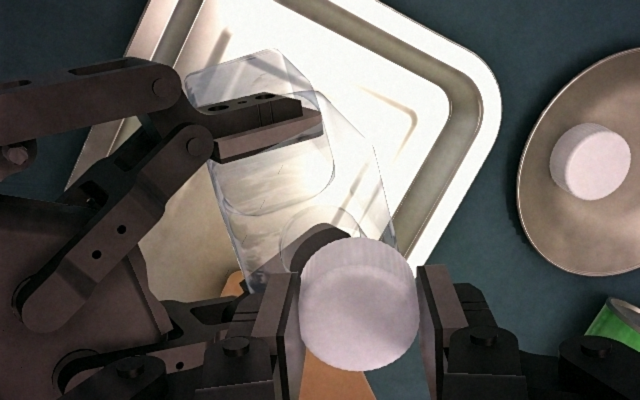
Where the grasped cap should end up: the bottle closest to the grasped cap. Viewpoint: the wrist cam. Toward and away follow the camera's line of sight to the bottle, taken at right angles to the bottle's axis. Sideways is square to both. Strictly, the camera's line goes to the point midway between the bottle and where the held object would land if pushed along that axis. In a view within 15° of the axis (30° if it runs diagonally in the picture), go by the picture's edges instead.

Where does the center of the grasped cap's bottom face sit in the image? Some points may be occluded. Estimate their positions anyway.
(357, 288)
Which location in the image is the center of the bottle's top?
(319, 243)
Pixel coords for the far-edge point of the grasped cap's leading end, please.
(380, 333)
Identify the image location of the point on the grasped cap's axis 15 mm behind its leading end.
(357, 321)
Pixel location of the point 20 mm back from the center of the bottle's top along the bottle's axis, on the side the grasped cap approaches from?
(337, 276)
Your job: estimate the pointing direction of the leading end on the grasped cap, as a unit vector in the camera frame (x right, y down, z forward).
[0.04, -0.39, 0.92]
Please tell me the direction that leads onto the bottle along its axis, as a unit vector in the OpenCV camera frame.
[-0.24, -0.38, 0.90]
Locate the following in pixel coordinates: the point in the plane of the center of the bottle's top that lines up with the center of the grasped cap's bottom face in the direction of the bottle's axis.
(330, 242)
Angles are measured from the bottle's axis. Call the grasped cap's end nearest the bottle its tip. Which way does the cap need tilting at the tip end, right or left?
Left
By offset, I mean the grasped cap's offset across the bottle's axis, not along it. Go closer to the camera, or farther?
Closer.
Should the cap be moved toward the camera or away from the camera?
toward the camera
